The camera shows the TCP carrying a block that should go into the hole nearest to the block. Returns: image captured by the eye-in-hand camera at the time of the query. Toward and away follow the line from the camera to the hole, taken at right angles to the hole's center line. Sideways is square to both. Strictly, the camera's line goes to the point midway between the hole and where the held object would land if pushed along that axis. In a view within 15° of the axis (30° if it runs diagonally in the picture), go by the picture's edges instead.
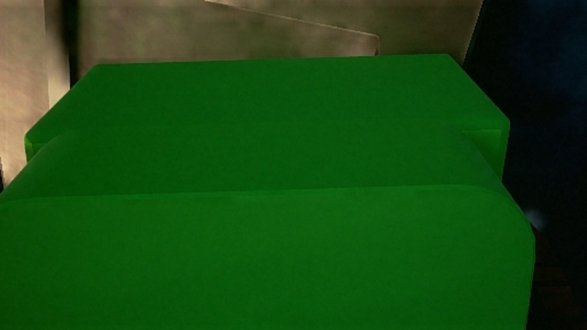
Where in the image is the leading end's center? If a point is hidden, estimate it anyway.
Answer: (270,210)

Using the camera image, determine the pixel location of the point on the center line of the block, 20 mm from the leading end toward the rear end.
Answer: (268,263)

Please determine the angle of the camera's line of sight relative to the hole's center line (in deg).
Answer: 38

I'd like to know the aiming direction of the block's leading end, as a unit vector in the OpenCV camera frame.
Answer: [-0.01, -0.40, 0.92]

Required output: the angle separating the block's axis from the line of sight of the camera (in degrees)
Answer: 27

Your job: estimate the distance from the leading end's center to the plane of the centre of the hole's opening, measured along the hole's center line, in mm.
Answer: 15.1

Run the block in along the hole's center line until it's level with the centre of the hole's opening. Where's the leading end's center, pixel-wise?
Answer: (284,166)

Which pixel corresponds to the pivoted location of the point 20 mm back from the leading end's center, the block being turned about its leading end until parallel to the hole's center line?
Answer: (247,283)

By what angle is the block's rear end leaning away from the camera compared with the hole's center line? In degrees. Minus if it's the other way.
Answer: -16

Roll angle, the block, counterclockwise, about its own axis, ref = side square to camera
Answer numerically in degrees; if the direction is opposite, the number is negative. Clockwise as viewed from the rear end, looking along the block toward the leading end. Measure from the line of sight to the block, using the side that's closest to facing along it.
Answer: 4

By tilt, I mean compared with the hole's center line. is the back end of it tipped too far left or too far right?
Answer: right

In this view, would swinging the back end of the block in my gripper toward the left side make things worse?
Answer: No

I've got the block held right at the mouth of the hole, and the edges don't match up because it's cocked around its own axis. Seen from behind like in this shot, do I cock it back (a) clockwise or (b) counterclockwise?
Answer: a

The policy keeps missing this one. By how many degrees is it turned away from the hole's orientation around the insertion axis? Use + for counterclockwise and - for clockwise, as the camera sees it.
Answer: 10°

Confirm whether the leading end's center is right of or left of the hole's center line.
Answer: right

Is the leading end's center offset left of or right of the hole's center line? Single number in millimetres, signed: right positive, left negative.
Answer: 20.3

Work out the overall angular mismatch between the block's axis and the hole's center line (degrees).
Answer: 17
